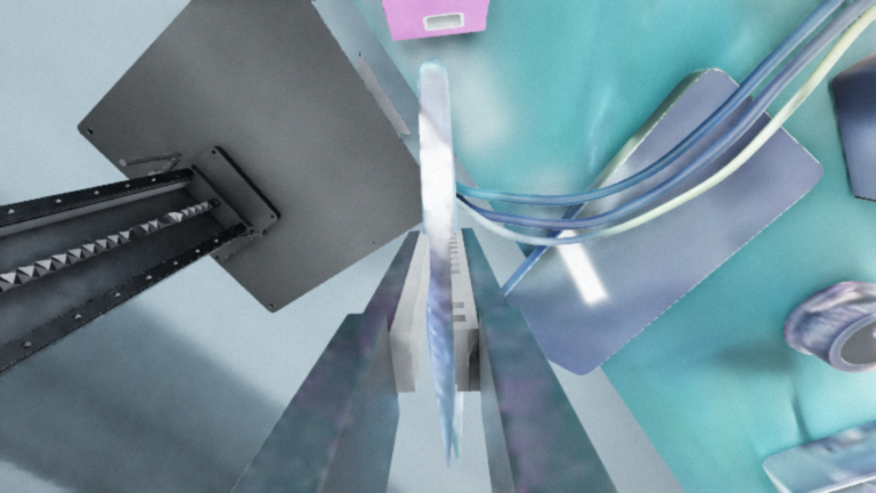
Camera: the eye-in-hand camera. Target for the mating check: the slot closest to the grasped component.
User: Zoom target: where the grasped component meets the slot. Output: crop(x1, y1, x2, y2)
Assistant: crop(310, 0, 510, 200)
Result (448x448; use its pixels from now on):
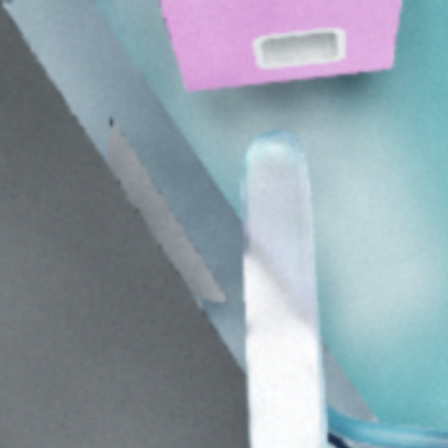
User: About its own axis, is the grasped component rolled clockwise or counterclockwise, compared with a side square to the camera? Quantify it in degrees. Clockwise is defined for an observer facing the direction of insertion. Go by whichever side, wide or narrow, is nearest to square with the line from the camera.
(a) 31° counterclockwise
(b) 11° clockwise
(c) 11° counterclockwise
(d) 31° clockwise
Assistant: c
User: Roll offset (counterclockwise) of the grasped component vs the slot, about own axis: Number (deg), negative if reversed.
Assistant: 9
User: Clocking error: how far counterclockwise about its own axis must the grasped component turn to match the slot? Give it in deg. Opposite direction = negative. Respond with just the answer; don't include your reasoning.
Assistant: -9
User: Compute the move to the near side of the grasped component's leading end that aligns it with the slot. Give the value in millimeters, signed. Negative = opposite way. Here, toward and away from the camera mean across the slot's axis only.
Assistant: -3
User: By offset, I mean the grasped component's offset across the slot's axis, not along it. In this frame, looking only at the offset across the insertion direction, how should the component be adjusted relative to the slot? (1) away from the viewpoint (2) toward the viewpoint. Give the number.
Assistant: 1
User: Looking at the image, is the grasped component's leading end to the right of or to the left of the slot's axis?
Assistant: Left
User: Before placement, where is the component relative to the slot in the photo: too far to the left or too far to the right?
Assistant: It's too far to the left.
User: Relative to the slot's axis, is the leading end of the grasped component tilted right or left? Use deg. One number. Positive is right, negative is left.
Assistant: 1
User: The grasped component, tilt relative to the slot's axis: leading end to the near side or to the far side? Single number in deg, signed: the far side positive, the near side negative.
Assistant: 1
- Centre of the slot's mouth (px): x=299, y=49
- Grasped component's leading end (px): x=272, y=138
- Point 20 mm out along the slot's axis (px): x=309, y=183
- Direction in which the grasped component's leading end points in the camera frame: [-0.06, -1.00, 0.00]
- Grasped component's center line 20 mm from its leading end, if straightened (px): x=281, y=276
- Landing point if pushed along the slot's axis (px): x=265, y=36
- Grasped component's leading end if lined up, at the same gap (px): x=306, y=147
